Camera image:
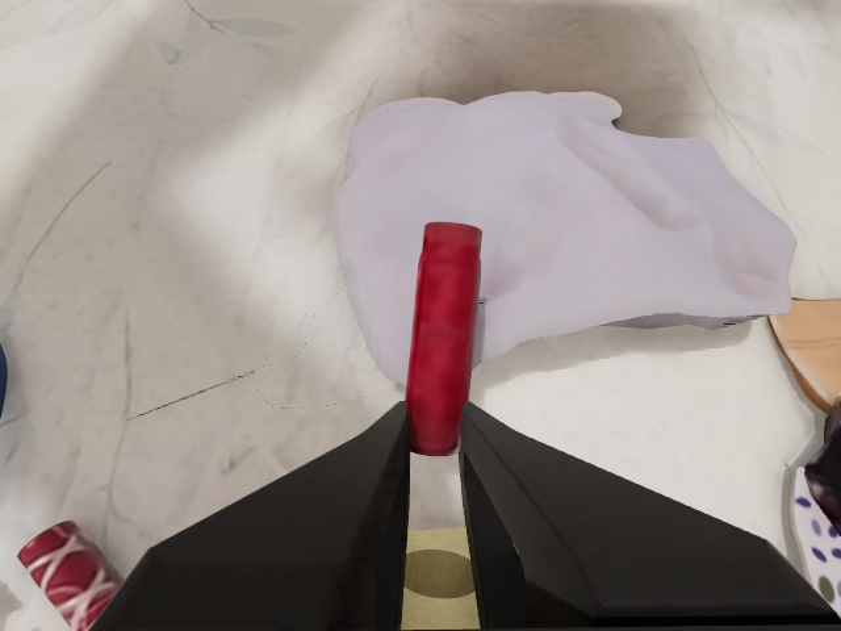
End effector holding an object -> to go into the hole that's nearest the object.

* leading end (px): (431, 447)
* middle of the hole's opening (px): (438, 571)
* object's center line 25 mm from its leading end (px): (441, 352)
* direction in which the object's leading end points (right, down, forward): [-0.10, 1.00, 0.02]
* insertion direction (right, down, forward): [-0.10, 0.99, -0.04]
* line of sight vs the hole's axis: 60°
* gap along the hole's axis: 29.8 mm
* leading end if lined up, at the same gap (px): (450, 452)
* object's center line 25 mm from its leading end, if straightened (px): (441, 351)
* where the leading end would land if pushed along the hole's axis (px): (419, 564)
